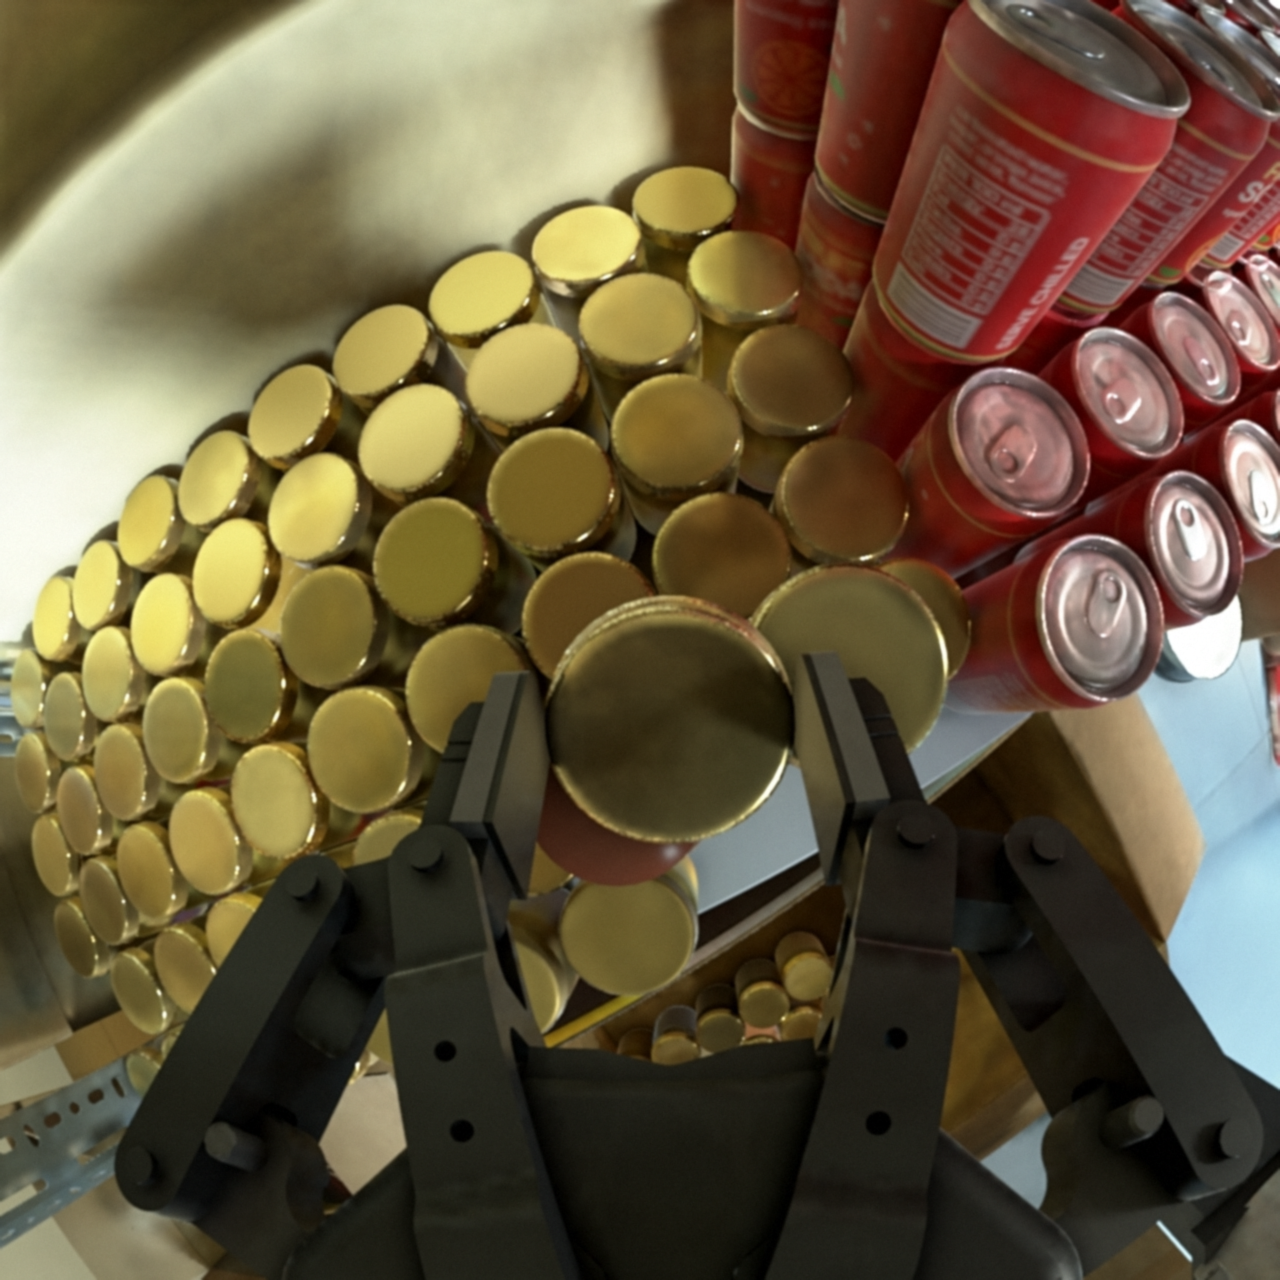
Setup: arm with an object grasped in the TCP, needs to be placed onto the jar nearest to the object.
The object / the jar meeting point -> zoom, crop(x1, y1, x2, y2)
crop(330, 450, 970, 1090)
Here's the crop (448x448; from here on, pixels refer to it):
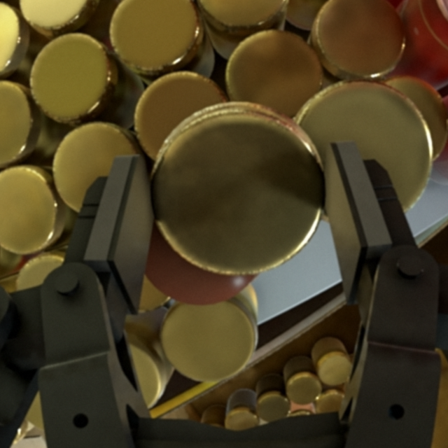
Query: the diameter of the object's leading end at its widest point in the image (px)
170 px
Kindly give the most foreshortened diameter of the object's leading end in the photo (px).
160 px
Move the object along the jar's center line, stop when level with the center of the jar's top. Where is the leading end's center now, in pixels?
(239, 186)
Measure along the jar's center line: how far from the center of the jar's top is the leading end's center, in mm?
Can't tell exactly from nearly end-on: probably 5 to 20 mm. A look from the side would settle it.
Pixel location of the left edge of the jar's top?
(133, 240)
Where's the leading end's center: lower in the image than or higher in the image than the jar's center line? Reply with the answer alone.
higher
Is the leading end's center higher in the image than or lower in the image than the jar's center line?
higher
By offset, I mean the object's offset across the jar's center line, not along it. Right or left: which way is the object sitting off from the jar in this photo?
right
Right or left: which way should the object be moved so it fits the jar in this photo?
left
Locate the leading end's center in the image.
(238, 187)
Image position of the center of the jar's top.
(198, 242)
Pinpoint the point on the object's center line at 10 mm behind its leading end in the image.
(238, 198)
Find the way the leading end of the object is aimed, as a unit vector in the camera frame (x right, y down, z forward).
[0.05, -0.20, 0.98]
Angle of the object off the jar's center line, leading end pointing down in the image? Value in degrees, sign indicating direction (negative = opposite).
-17
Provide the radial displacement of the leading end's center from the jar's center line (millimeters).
23 mm
